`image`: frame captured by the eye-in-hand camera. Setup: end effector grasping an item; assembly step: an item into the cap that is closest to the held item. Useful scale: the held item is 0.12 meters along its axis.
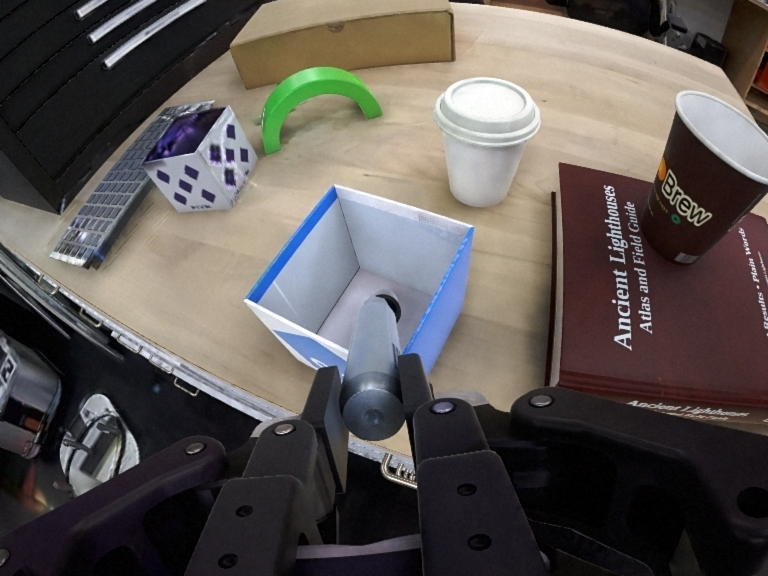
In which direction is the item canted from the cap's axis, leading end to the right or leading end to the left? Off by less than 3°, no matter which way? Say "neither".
neither

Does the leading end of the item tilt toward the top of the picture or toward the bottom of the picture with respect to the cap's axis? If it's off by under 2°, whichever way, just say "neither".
up

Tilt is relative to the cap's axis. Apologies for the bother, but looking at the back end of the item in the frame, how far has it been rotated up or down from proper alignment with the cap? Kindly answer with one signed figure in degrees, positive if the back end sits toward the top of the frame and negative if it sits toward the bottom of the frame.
-5°

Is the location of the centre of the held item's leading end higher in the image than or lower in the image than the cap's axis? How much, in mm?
higher, 3.2 mm
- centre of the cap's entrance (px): (382, 312)
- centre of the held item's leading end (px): (375, 309)
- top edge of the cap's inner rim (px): (382, 297)
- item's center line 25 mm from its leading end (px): (375, 322)
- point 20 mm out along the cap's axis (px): (382, 319)
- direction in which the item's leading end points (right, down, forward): [-0.01, -0.20, 0.98]

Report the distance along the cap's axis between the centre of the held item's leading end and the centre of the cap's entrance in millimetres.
Can't tell exactly when looking along the axis: probably 0 to 24 mm. A side view would settle it.
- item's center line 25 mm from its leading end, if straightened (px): (374, 318)
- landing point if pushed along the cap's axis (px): (376, 307)
